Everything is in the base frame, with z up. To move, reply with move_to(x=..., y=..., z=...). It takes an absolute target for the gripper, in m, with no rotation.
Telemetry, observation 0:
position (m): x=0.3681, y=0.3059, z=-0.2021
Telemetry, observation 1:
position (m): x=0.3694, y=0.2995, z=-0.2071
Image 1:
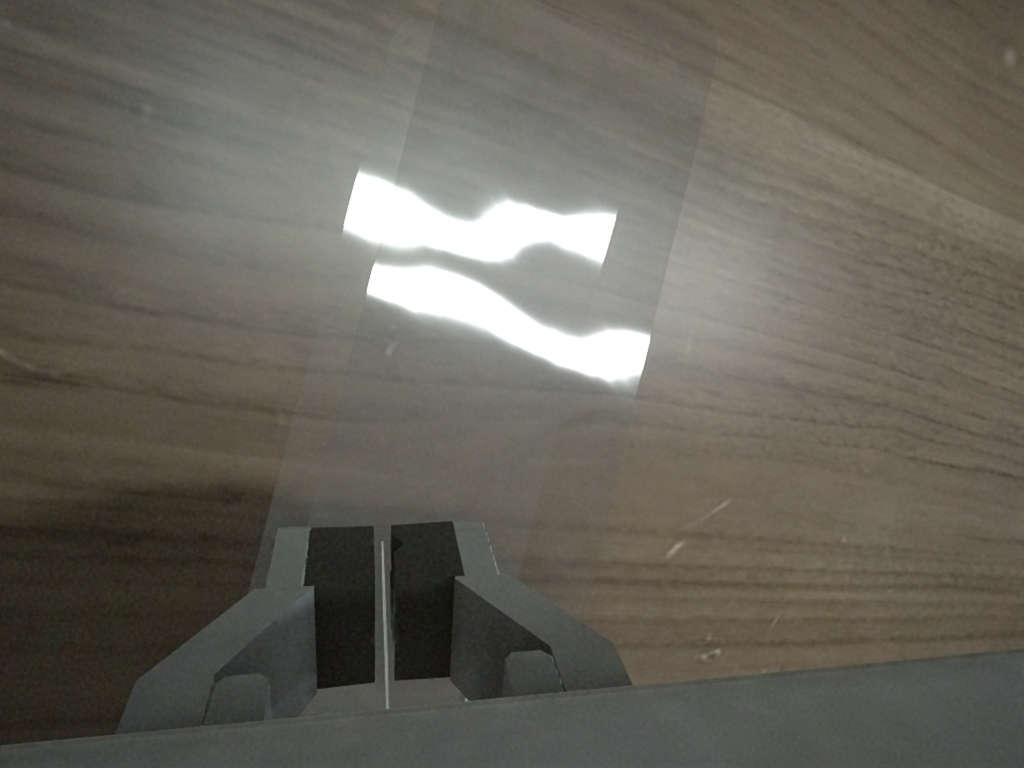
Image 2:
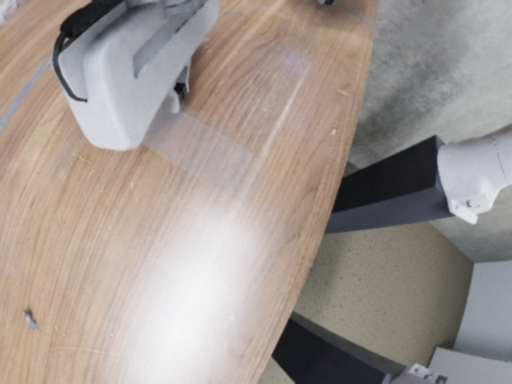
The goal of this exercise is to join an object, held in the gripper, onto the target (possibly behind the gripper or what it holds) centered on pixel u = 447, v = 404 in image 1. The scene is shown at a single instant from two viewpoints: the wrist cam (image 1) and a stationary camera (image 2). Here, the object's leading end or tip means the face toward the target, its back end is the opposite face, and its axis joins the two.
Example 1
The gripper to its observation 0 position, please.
move_to(x=0.3681, y=0.3059, z=-0.2021)
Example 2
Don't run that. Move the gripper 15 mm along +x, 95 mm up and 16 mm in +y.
move_to(x=0.3844, y=0.3155, z=-0.1121)
